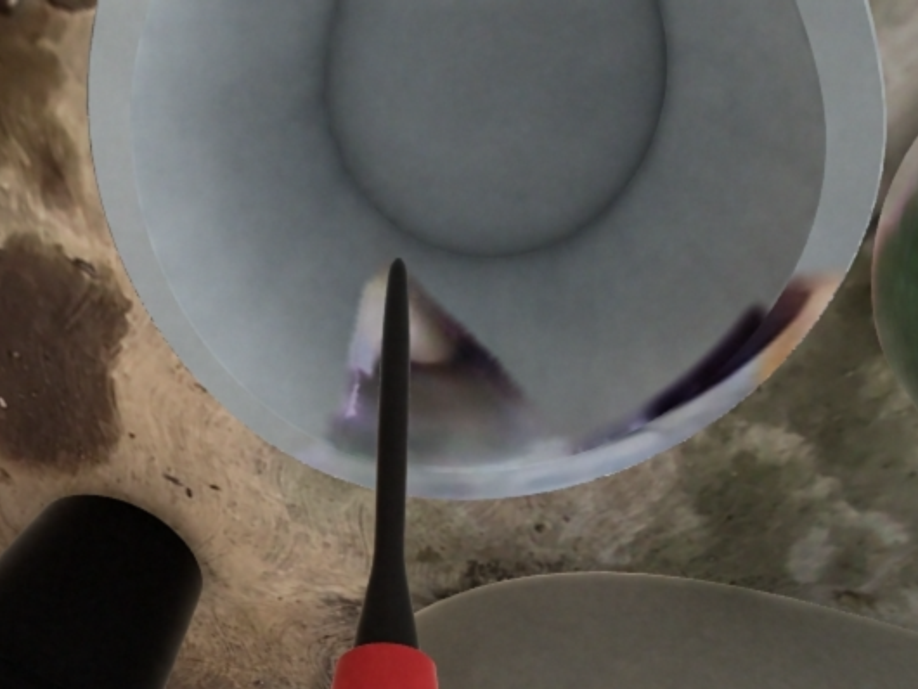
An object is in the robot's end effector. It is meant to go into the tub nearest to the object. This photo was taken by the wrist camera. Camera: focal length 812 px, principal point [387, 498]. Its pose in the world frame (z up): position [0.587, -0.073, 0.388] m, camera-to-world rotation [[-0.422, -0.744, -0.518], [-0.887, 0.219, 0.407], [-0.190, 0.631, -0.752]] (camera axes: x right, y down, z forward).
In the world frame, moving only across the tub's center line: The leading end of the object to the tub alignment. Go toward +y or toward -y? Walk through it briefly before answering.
Move to the right ≈ 9.0 mm, along [-0.71, -0.71, 0.00]
Move further from the camera ≈ -12.5 mm, along [-0.71, 0.71, 0.00]
y: 9.0 × -0.71 + -12.5 × 0.71 = -15.3 mm
Final answer: -y

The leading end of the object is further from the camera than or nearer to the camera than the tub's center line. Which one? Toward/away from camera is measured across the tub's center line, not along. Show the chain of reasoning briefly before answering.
Leading end at [398, 262], tub at [449, 215]
Gap along the axis ≈ 16.8 mm
Pushed straight in, it lands at [407, 240]
Its miss has a component of 39.1 px further from the camera
Scale that way ≈ 3.13 px/mm
Offset = 39.1 / 3.13 = 12.5 mm
Final answer: further

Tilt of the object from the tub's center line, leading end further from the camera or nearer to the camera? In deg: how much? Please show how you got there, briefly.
If it were straight, the object would be seen about 26° from end-on
It's seen about 37° from end-on
Its rear end leans 37 - 26 = 11° further from the camera, so its leading end points nearer to the camera
Final answer: 11° nearer

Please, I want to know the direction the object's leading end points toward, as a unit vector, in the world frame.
[0.28, 0.04, -0.96]

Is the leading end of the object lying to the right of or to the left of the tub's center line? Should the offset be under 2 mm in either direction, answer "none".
left

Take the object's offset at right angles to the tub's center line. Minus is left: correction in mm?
9.0 mm

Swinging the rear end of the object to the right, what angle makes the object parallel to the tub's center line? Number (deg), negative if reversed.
-13

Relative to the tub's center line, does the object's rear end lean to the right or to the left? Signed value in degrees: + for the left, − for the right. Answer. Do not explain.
-13

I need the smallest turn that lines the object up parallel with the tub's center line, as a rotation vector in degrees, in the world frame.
[-2, 16, 0]

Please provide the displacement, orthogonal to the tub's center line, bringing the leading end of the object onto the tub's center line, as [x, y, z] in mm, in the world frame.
[2.5, -15.2, 0.0]

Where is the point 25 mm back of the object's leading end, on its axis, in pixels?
[396, 319]

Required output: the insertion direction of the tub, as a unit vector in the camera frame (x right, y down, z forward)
[0.19, -0.63, 0.75]

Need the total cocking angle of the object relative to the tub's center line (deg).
17
